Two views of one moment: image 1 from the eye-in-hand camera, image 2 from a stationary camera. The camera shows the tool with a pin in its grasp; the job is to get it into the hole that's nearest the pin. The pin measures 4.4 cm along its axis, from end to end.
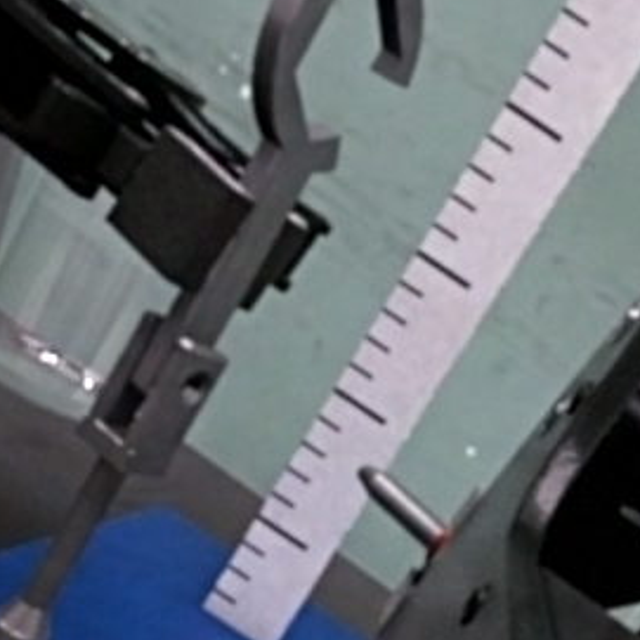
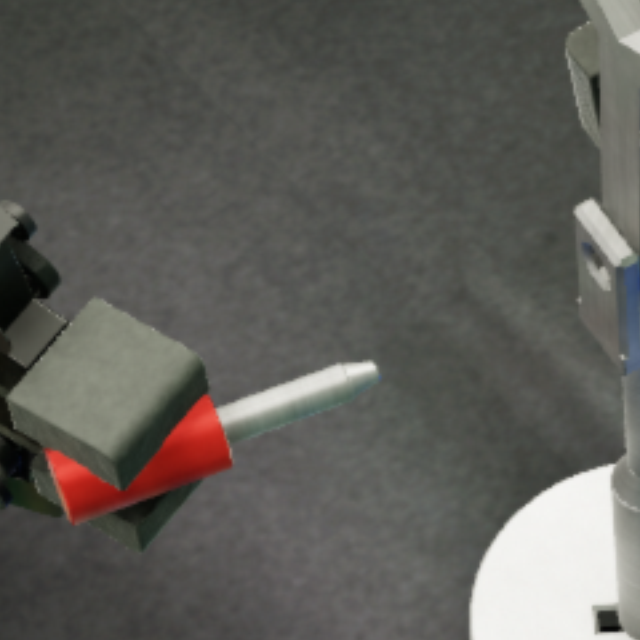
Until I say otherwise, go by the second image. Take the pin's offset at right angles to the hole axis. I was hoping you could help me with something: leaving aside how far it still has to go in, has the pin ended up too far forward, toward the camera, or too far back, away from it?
forward

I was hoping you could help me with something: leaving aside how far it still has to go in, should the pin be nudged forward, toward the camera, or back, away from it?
back

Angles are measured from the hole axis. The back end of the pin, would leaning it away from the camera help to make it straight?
No

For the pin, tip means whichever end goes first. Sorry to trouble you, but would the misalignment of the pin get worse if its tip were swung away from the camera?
No

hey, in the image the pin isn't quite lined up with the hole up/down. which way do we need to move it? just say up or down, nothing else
down

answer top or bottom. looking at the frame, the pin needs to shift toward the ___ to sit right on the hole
bottom

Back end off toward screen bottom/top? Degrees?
Toward screen top, 7°
